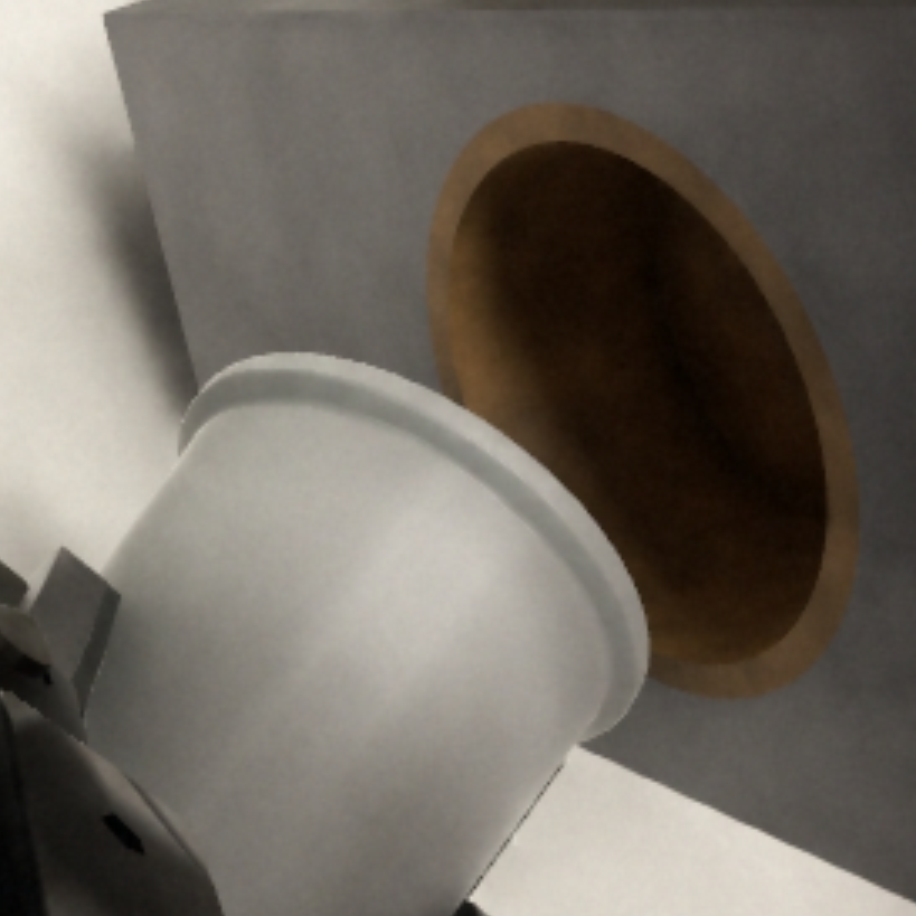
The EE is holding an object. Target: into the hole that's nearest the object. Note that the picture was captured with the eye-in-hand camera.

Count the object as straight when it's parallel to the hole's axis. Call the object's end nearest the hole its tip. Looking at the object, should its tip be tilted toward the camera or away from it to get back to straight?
toward
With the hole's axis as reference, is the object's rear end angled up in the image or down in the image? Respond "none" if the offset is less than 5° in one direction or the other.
Down
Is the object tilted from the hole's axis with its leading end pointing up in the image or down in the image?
Up
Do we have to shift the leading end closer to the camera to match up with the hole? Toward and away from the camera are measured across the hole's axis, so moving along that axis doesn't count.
Yes
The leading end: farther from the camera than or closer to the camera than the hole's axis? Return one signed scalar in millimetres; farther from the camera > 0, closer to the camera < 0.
13
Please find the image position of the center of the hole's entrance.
[618, 410]
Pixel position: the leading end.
[411, 549]
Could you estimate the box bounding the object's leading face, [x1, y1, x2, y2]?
[193, 349, 651, 727]
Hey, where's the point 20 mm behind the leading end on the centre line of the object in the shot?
[291, 716]
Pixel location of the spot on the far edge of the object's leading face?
[297, 612]
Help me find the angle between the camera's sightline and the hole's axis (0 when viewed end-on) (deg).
55
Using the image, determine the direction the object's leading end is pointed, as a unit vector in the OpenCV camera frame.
[0.54, -0.69, 0.48]
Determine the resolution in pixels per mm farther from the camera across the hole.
6.7
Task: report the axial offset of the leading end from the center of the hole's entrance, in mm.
17
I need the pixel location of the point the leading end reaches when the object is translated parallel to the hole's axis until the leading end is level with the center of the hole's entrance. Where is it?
[562, 477]
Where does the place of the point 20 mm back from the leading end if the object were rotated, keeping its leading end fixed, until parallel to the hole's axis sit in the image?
[221, 639]
